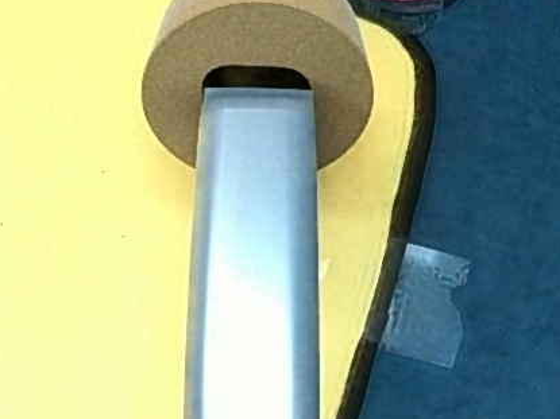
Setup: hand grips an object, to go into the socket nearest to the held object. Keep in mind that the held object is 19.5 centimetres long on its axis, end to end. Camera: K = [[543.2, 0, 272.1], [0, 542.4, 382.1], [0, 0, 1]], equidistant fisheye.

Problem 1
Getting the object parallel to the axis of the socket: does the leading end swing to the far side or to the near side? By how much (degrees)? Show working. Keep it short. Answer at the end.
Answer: If it were straight, the object would be seen about 33° from end-on
It's seen about 51° from end-on
Its rear end leans 51 - 33 = 18° to the far side, so its leading end points to the near side
Answer: 18 degrees to the far side
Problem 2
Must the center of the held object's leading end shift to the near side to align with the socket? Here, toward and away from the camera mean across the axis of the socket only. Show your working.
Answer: Leading end at (259, 87), socket at (256, 102)
Gap along the axis ≈ 1.7 mm
Pushed straight in, it lands at (259, 85)
Its miss has a component of 17.4 px to the near side
Scale that way ≈ 2.31 px/mm
Offset = 17.4 / 2.31 = 7.5 mm
Answer: No
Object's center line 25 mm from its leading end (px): (257, 147)
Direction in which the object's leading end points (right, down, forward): [0.01, -0.99, 0.14]
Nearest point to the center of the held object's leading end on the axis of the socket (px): (256, 105)
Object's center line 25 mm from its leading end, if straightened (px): (257, 131)
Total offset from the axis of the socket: 7.6 mm
